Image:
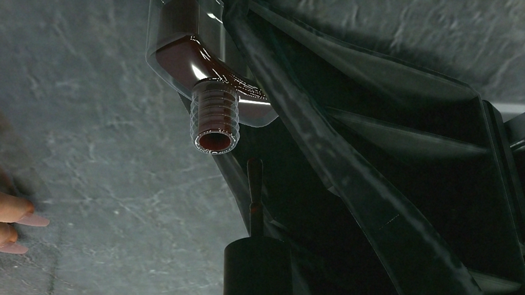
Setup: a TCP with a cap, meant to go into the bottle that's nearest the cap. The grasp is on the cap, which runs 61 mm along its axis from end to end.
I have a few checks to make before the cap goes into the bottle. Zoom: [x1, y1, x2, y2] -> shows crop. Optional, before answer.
[120, 60, 310, 250]
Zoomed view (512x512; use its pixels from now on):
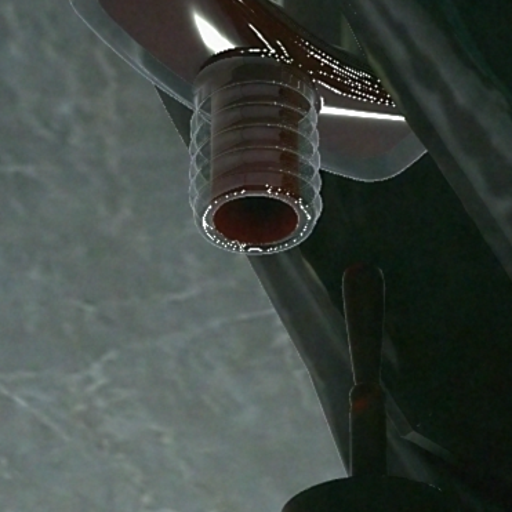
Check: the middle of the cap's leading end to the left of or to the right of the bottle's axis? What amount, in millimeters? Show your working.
Leading end at (363, 270), bottle at (255, 221)
Gap along the axis ≈ 0.4 mm
Pushed straight in, it lands at (363, 266)
Its miss has a component of 107.3 px right
Scale that way ≈ 11.0 px/mm
Offset = 107.3 / 11.0 = 9.8 mm
So: right, 9.8 mm
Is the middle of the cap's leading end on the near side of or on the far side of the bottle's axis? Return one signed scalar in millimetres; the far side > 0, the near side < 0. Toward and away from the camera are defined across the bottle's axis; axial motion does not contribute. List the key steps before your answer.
Leading end at (363, 270), bottle at (255, 221)
Gap along the axis ≈ 0.4 mm
Pushed straight in, it lands at (363, 266)
Its miss has a component of 46.4 px to the far side
Scale that way ≈ 6.03 px/mm
Offset = 46.4 / 6.03 = 7.7 mm
So: 7.7
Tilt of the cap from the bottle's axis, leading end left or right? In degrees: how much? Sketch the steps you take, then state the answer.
Leading end at (363, 270)
20 mm back along its center line: (366, 462)
If it were straight, that would be at (368, 466)
The difference has a component of 2.0 px left
At about 11.67 px/mm, that's 2.0 / 11.67 = 0.2 mm
Its back end leans asin(0.2 / 20) = 1° that way, so its leading end points right
So: right, 1°
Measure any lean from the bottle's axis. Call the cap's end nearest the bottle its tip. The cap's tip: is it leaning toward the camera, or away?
away
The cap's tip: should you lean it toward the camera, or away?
toward
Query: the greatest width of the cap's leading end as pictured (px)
41 px
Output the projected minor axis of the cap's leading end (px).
23 px
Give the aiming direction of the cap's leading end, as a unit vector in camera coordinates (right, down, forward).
[-0.02, -0.81, 0.59]
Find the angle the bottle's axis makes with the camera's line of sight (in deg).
56°
